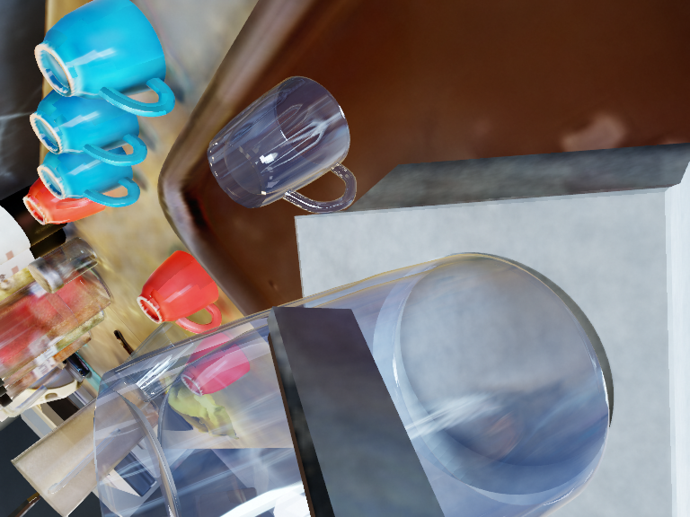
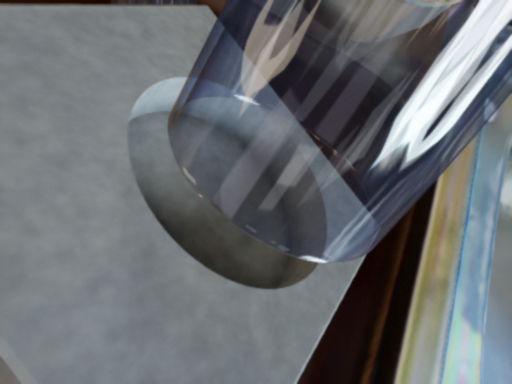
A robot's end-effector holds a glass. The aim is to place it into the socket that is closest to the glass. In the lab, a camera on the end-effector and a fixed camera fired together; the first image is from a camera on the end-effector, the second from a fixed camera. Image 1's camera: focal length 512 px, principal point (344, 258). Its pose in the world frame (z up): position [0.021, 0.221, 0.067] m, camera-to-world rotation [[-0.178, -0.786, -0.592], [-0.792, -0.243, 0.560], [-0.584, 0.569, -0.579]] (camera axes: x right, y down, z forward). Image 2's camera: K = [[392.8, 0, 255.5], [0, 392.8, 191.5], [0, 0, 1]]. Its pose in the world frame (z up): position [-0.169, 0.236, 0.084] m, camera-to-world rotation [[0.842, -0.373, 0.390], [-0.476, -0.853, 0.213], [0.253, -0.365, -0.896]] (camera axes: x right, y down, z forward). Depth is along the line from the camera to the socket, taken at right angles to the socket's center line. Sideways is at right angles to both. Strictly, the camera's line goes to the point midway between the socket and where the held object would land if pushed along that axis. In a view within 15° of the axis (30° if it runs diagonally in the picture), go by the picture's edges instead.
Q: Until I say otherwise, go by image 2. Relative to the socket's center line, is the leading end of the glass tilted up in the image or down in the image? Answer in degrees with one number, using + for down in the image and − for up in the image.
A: 14

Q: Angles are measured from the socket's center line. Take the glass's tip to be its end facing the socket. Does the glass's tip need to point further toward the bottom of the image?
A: No

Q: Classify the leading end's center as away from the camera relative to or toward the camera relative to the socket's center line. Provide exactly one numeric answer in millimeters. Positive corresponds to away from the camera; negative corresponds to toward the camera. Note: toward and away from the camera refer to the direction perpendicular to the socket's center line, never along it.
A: 2.7

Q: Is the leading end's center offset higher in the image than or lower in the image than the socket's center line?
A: lower
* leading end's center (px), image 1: (481, 379)
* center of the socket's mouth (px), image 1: (476, 374)
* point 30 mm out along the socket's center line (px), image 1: (435, 408)
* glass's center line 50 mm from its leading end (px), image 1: (357, 430)
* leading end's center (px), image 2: (279, 167)
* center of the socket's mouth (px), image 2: (242, 172)
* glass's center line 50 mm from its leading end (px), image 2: (375, 29)
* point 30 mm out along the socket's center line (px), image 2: (303, 120)
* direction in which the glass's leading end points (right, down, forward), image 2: [-0.46, 0.68, 0.57]
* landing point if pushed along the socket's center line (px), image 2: (258, 184)
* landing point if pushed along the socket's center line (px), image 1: (494, 367)

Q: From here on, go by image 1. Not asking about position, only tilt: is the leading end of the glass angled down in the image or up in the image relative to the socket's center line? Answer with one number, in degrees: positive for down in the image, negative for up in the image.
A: 0
